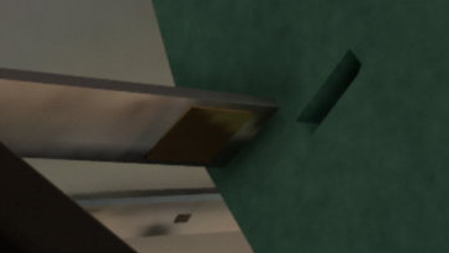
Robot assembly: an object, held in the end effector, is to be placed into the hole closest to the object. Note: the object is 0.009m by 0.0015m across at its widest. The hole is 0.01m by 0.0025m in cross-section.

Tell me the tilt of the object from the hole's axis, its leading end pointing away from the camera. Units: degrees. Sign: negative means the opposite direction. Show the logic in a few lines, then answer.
If it were straight, the object would be seen about 47° from end-on
It's seen about 37° from end-on
Its rear end leans 47 - 37 = 10° closer to the camera, so its leading end points farther from the camera
So: 10
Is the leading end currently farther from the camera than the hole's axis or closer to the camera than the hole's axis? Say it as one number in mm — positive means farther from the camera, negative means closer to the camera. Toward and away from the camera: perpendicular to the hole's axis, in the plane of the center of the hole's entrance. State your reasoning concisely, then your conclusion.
Leading end at (248, 133), hole at (328, 95)
Gap along the axis ≈ 1.8 mm
Pushed straight in, it lands at (261, 133)
Its miss has a component of 65.1 px farther from the camera
Scale that way ≈ 7.23 px/mm
Offset = 65.1 / 7.23 = 9.0 mm
So: 9.0
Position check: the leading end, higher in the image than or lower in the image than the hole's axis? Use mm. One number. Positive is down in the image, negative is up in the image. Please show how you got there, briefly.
Leading end at (248, 133), hole at (328, 95)
Gap along the axis ≈ 1.8 mm
Pushed straight in, it lands at (261, 133)
Its miss has a component of 43.0 px down in the image
Scale that way ≈ 10.37 px/mm
Offset = 43.0 / 10.37 = 4.1 mm
So: 4.1
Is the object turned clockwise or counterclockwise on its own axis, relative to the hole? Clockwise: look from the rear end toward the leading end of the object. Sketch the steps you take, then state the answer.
Across its leading end, its midline runs from (245, 128) to (251, 138)
Matched to the hole, that would run from (244, 128) to (251, 138)
So it's rolled about 2° clockwise
So: Clockwise
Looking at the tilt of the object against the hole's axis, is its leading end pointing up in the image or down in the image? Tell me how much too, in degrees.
Down, 1°
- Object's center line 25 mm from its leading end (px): (75, 119)
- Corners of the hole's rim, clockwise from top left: (349, 48), (363, 67), (307, 141), (295, 122)
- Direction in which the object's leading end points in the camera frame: [0.68, 0.18, 0.72]
